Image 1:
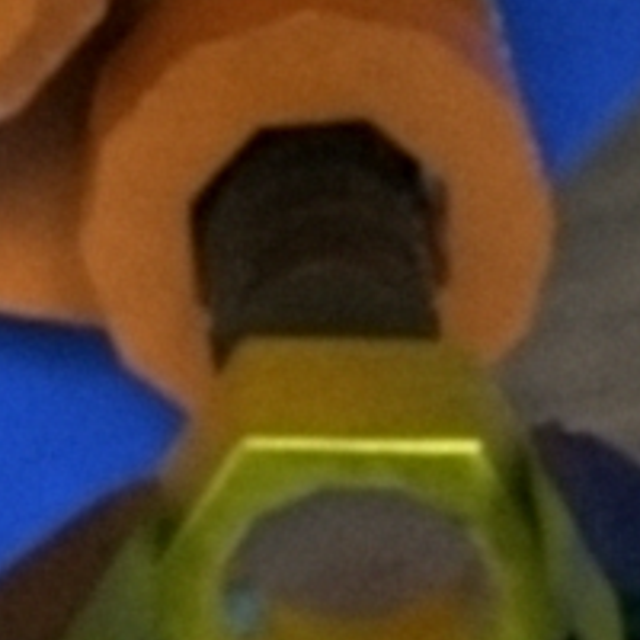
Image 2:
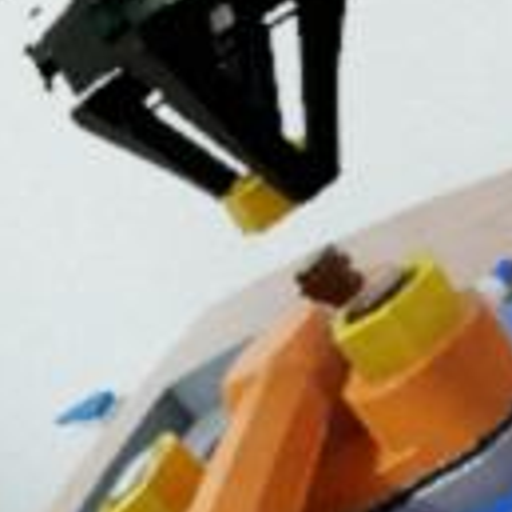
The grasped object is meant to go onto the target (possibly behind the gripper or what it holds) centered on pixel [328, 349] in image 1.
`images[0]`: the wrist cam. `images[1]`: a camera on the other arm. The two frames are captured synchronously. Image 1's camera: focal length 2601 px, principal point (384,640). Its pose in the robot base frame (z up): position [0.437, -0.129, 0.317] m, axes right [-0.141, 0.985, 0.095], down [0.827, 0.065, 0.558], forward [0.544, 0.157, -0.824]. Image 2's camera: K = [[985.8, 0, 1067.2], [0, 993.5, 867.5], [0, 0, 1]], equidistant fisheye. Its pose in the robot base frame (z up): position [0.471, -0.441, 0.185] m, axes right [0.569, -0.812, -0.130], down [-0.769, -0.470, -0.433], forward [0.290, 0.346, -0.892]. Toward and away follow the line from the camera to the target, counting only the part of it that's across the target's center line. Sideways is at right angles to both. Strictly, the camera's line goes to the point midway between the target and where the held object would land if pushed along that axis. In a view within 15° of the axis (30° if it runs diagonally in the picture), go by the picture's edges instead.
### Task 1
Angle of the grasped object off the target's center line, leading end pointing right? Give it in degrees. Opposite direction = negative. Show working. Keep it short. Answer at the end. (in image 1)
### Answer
Leading end at (351,503)
10 mm back along its center line: (354,571)
If it were straight, that would be at (363,570)
The difference has a component of 8.5 px left
At about 13.08 px/mm, that's 8.5 / 13.08 = 0.6 mm
Its rear end leans asin(0.6 / 10) = 3° that way, so its leading end points right
So: 3
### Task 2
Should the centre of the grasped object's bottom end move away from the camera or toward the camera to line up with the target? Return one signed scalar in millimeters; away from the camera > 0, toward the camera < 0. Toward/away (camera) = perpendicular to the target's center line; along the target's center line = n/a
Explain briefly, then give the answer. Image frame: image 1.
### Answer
Image 1: leading end at (351,503), target at (328,349)
Image 2: leading end at (288,204), target at (312,258)
Let g be the gap along the axis, d the offset away from image 1's camera, and s the offset to the right in image 1
s ≈ -0.2 mm
In image 1 it looks 12.3 mm out along the axis: 0.47 g + 0.88 d = 12.3
In image 2 it looks 20.0 mm out along the axis: 0.98 g + 0.08 d + 0.17 s = 20.0
Solving: g = 20.2 mm, d = 3.2 mm
So: -3.2
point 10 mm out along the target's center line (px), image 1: (338,406)
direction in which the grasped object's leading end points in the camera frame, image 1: [-0.03, -0.56, 0.83]
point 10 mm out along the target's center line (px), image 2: (296,235)
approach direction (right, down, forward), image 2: [0.13, 0.43, 0.89]
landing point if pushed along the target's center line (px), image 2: (319,252)
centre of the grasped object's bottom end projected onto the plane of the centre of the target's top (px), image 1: (332,383)
